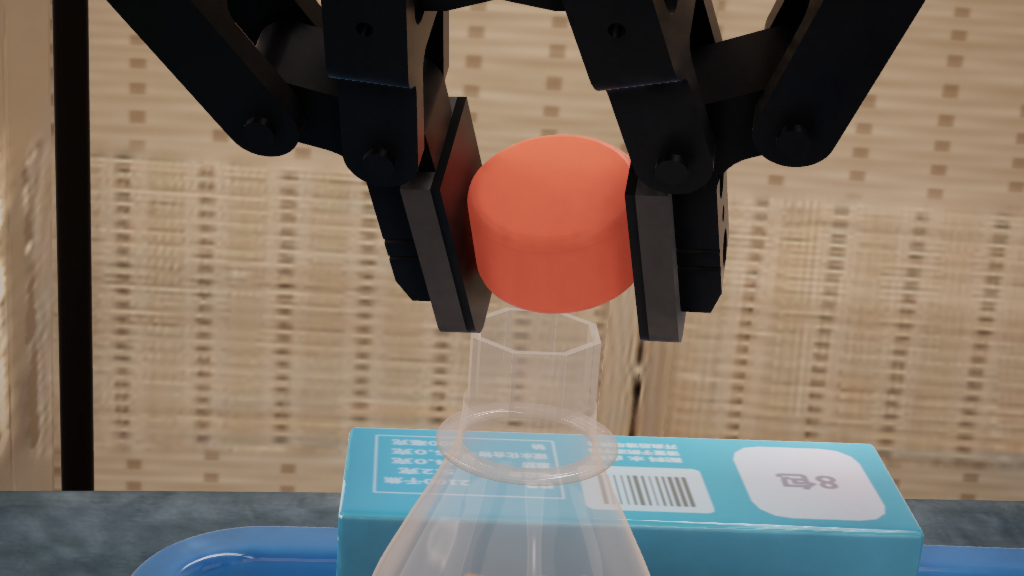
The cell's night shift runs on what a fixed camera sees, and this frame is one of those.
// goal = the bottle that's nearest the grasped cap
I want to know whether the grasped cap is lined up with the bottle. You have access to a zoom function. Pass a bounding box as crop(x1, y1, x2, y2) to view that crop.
crop(410, 160, 710, 460)
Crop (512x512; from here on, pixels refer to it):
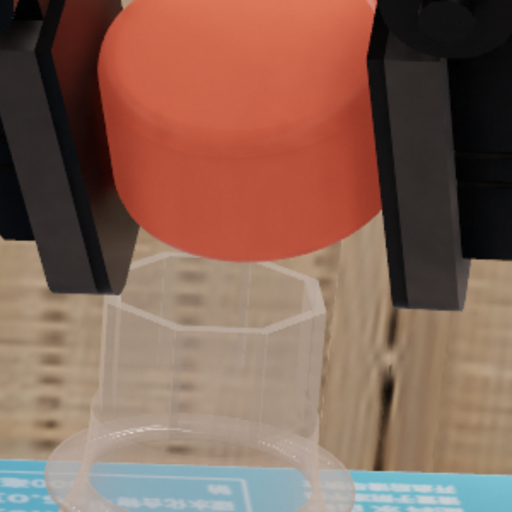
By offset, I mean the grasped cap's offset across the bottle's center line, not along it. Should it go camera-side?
No.
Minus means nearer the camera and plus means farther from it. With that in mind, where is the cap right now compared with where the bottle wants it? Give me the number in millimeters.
-3 mm
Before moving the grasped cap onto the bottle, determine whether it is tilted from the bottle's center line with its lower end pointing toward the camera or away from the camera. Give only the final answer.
away
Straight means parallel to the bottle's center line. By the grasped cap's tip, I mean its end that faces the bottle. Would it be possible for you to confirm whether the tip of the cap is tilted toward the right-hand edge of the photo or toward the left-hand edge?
It is tilted toward the right-hand edge.
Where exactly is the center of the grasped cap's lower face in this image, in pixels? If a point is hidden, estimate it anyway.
(260, 169)
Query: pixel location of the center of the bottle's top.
(215, 290)
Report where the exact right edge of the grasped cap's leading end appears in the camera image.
(405, 165)
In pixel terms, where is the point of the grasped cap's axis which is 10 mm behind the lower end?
(251, 93)
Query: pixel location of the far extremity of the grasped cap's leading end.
(258, 76)
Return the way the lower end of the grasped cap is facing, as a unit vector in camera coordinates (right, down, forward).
[0.10, 0.73, 0.67]
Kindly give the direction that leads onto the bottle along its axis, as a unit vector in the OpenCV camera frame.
[-0.07, 0.94, 0.33]
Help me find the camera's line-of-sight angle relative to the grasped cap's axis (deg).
48
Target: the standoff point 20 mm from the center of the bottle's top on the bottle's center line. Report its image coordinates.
(229, 106)
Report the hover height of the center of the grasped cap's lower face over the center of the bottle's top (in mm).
15
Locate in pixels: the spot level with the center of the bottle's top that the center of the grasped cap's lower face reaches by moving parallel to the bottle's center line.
(249, 305)
